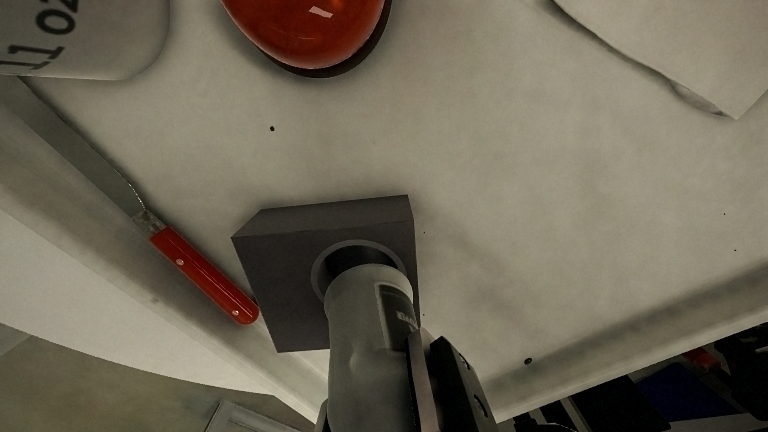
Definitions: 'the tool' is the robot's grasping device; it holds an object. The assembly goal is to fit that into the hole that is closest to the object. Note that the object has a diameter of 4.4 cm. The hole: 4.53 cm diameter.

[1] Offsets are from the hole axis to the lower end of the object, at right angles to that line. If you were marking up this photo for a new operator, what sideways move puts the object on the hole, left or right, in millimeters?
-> Left, 6 mm

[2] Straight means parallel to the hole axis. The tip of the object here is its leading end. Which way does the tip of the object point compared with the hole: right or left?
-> Left
